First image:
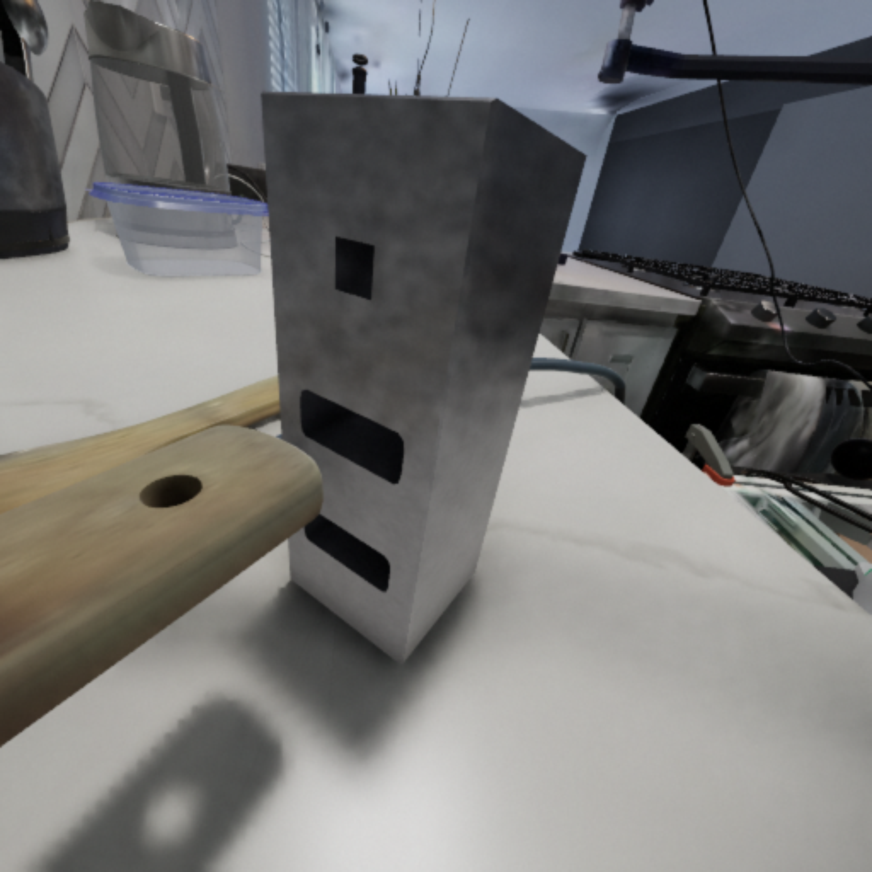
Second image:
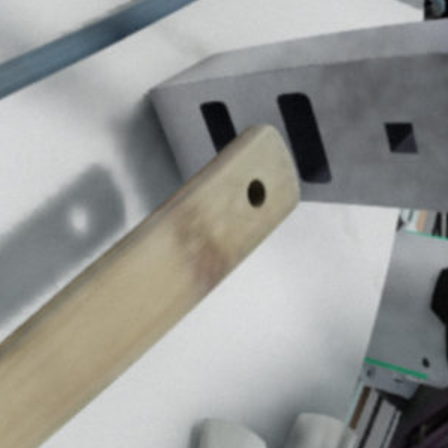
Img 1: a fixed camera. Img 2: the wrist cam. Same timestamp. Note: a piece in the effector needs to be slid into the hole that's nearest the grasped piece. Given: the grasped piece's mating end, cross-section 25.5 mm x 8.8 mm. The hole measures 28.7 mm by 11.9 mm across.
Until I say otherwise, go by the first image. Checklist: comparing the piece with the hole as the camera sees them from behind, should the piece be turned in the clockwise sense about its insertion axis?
Yes
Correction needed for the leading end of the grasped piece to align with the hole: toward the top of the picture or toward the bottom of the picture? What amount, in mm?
down, 1.6 mm
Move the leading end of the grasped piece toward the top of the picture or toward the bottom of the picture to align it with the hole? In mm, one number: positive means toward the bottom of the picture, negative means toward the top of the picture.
1.6
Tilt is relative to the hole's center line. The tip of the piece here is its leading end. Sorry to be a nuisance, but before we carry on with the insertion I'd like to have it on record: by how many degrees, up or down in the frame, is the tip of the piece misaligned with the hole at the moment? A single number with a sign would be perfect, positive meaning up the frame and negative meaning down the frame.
+3°
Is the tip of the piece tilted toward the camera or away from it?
away
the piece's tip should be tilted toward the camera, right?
yes
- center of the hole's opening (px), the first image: (347,435)
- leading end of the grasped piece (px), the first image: (284,456)
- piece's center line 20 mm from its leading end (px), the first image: (172,517)
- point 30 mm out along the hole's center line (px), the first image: (205,505)
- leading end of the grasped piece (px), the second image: (281,156)
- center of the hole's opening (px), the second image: (305,139)
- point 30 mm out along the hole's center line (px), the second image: (248,183)
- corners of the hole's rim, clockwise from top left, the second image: (274,94), (307,91), (333,184), (301,182)
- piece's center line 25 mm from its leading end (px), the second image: (231,203)
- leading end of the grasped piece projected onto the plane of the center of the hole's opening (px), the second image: (307,136)
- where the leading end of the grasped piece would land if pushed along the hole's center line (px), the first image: (344,428)
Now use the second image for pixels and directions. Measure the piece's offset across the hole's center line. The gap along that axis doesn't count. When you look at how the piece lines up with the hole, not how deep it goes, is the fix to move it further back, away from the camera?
Yes
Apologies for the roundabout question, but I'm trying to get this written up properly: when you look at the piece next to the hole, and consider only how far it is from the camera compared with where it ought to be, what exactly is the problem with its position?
It's too close to the camera
